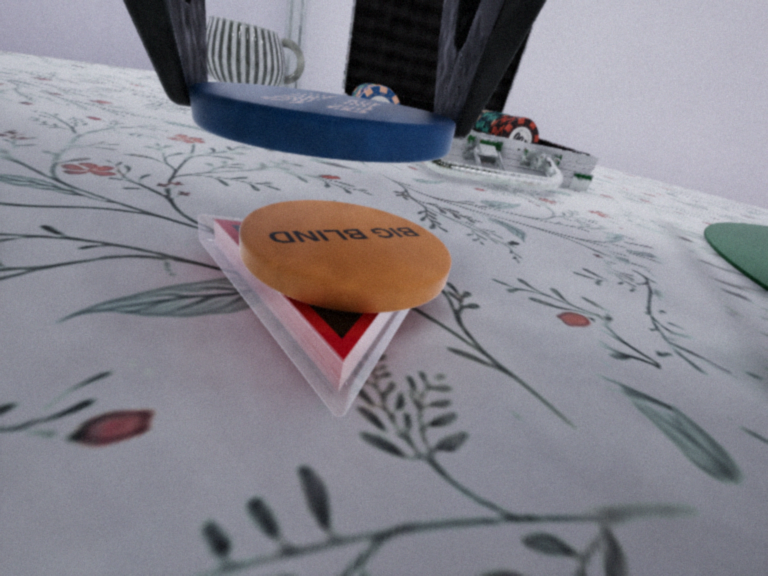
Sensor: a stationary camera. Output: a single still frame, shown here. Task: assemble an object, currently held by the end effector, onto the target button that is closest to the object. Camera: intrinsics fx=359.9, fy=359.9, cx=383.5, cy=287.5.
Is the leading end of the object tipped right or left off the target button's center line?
right

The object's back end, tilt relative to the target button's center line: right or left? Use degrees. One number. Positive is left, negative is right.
3

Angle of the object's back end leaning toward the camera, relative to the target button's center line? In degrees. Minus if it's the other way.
1

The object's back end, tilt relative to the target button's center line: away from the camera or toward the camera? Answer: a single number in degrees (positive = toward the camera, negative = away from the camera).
1

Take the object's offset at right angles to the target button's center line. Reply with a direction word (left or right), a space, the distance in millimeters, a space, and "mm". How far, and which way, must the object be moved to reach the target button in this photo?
right 7.5 mm

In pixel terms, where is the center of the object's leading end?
[329, 133]

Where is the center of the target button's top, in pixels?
[351, 234]

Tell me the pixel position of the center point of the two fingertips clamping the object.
[330, 118]

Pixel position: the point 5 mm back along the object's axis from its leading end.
[330, 105]

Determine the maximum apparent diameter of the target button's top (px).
217

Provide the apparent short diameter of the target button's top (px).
83

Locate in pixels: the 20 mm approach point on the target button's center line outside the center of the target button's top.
[365, 145]

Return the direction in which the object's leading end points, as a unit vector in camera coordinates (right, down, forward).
[-0.13, 0.85, 0.51]

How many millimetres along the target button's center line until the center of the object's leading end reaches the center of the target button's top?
21.1 mm

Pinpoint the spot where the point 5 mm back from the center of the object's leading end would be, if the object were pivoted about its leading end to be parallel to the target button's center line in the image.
[332, 105]

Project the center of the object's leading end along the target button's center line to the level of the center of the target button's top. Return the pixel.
[318, 230]

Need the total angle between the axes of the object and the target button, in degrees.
4
